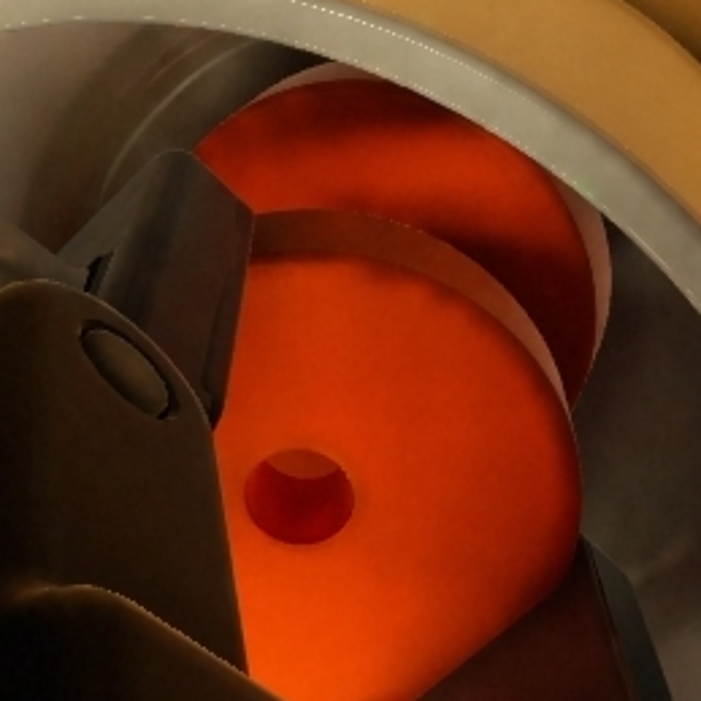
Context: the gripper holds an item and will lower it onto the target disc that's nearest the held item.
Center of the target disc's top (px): (361, 309)
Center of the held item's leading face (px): (317, 442)
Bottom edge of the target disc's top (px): (359, 515)
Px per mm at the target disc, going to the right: 12.2
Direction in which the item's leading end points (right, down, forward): [0.02, -0.40, 0.91]
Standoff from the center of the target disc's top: 13.1 mm
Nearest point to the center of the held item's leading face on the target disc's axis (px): (312, 372)
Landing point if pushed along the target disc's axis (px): (365, 374)
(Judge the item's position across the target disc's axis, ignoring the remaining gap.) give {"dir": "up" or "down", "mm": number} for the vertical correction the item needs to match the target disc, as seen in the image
{"dir": "up", "mm": 5.6}
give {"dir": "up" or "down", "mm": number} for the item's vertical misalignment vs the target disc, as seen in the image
{"dir": "down", "mm": 5.6}
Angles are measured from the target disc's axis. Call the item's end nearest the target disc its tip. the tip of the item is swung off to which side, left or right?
left
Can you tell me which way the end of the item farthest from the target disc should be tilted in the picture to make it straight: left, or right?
Left
